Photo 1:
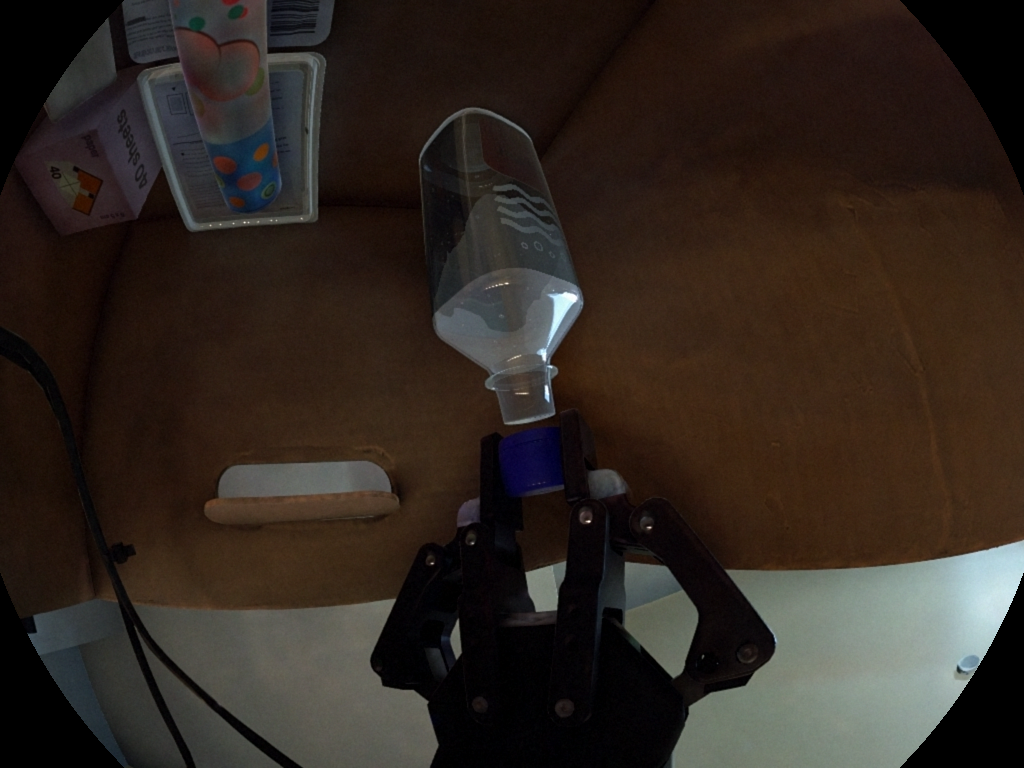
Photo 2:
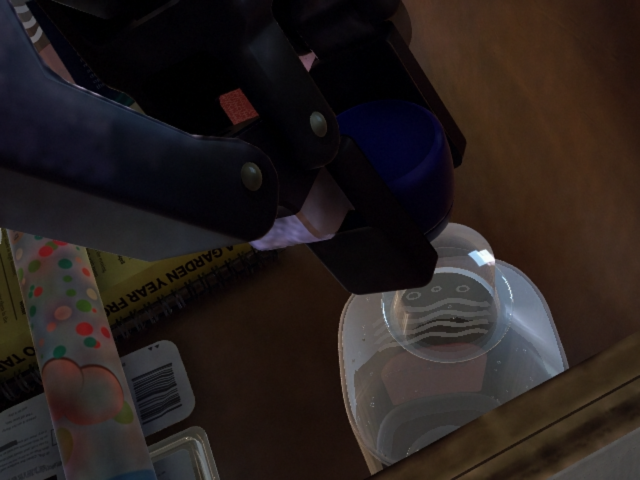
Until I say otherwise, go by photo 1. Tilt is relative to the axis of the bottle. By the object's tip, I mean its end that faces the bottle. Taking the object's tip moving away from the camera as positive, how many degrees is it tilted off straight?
7°
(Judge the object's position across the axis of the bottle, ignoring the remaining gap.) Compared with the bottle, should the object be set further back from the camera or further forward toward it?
Further back
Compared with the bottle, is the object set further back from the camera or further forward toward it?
Further forward
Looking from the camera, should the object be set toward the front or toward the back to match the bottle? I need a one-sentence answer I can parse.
It should be set toward the back.
